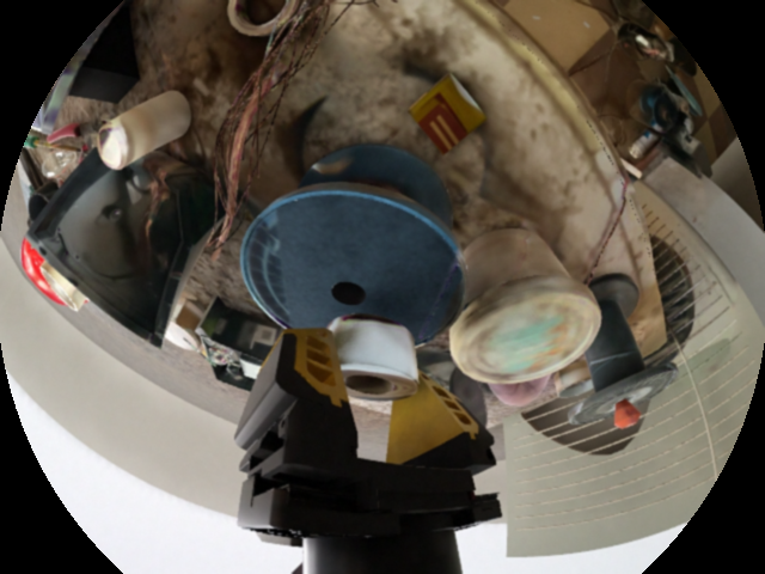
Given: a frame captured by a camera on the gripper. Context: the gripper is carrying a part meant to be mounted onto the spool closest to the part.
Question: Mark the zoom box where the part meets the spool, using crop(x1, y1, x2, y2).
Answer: crop(100, 80, 530, 510)
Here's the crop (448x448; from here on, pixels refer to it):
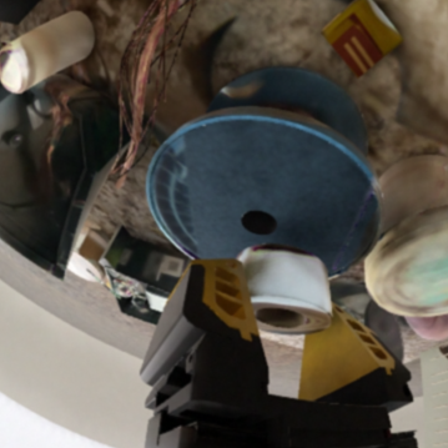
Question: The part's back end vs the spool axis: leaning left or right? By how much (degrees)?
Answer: 0°
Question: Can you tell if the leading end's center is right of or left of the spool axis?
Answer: right
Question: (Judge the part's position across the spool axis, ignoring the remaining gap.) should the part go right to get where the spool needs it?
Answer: no
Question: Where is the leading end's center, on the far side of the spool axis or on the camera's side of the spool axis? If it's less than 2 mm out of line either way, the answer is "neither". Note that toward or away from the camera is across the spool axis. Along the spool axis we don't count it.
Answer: far side
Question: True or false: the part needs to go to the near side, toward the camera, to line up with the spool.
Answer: True
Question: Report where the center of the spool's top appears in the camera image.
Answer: (260, 223)
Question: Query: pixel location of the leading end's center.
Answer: (281, 271)
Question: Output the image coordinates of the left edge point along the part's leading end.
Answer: (235, 261)
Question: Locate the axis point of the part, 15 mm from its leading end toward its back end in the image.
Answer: (277, 294)
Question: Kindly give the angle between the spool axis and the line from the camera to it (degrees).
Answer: 50
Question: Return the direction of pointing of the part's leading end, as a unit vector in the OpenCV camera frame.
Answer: [0.11, -0.73, 0.68]
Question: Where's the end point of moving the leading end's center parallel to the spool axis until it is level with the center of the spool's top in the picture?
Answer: (284, 250)
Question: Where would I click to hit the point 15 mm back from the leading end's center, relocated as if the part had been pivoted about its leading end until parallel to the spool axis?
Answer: (277, 294)
